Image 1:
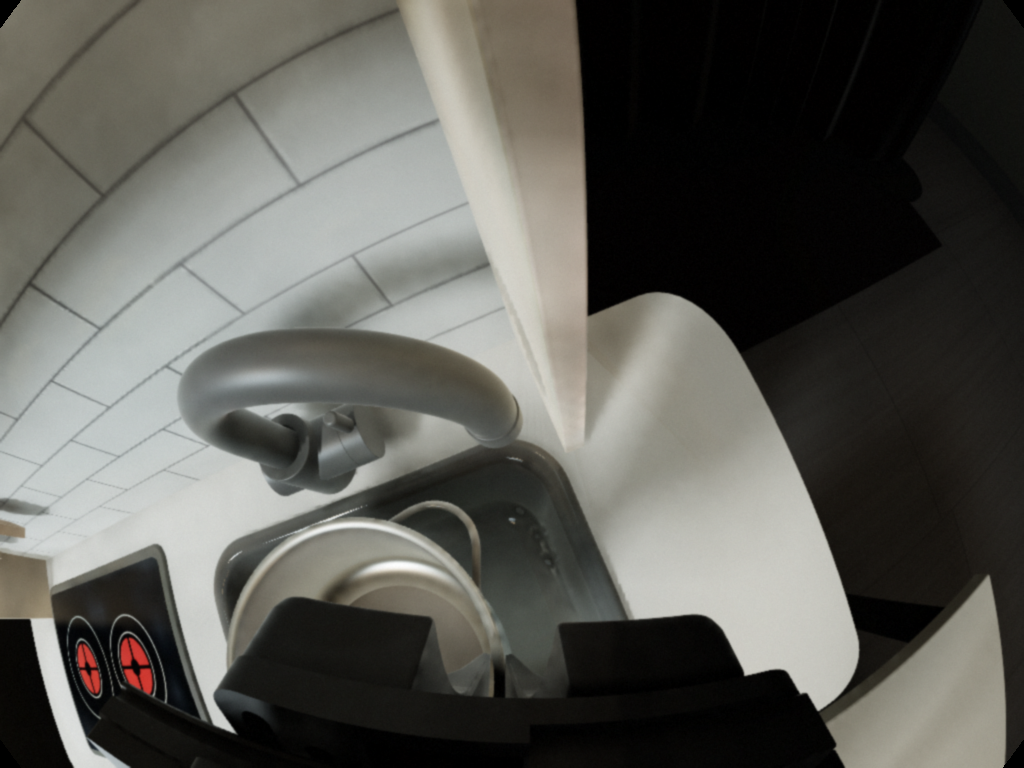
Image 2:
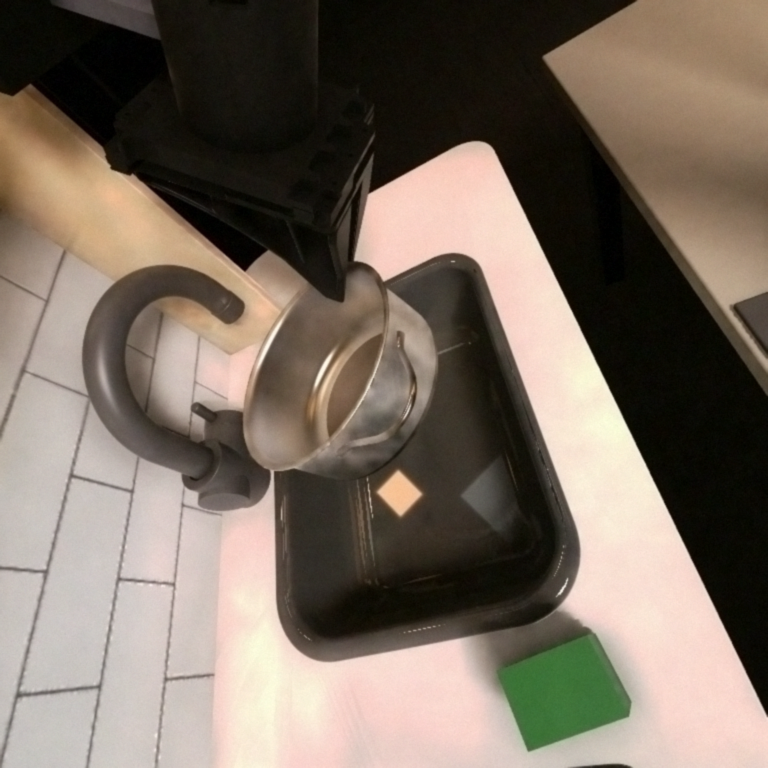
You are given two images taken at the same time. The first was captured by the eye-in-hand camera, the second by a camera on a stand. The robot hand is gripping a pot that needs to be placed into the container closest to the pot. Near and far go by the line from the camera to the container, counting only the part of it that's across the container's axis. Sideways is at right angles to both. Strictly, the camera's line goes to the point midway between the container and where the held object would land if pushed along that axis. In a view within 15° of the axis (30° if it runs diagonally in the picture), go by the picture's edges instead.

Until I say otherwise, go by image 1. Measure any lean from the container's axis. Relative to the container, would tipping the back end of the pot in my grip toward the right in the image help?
Yes
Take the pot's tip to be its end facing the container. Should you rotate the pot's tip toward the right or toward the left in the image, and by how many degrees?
Toward the left, 1.8°
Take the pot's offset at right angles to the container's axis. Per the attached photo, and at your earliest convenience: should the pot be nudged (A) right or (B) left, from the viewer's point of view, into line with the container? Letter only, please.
B
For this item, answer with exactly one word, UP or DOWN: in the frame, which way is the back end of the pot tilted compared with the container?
UP
